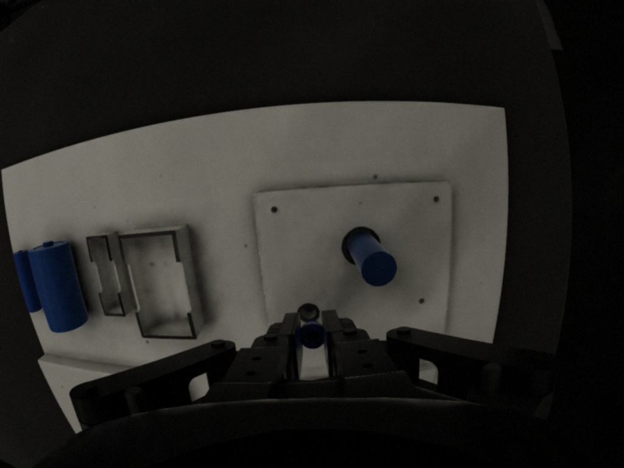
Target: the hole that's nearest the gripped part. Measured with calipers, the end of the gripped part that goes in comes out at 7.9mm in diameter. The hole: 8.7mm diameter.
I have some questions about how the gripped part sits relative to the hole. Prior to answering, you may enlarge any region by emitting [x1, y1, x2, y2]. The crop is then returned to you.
[250, 270, 350, 370]
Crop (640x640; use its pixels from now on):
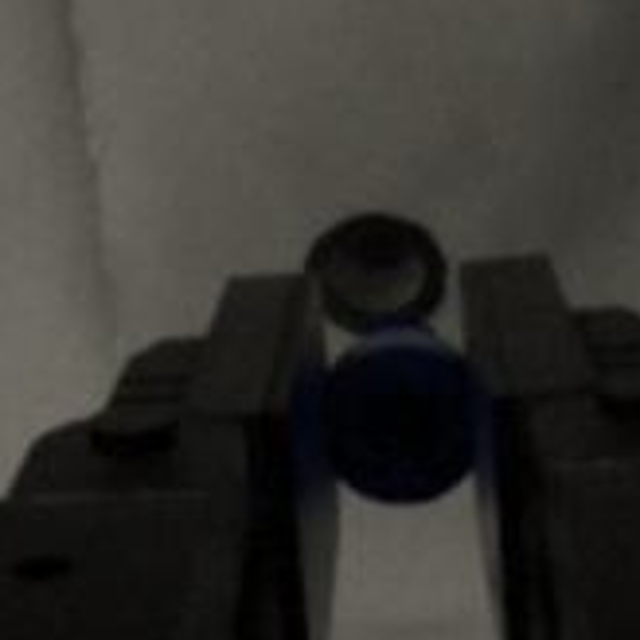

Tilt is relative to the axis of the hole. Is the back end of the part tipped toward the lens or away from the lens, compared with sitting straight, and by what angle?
Toward the lens, 18°

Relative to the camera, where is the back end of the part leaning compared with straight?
Toward the camera

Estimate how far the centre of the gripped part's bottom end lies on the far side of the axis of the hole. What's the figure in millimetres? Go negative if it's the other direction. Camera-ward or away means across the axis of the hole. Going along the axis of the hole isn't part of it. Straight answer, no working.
3.4
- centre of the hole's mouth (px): x=376, y=276
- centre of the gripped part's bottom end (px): x=400, y=359
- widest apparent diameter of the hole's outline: 97 px
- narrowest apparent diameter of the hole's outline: 85 px
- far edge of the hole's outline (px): x=378, y=318
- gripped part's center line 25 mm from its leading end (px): x=401, y=419
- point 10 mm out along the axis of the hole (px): x=377, y=327
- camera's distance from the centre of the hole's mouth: 18.2 cm
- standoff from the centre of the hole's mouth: 9.8 mm
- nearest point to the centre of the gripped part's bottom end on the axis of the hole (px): x=377, y=325
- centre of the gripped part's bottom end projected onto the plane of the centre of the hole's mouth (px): x=398, y=308
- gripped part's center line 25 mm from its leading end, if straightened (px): x=407, y=515
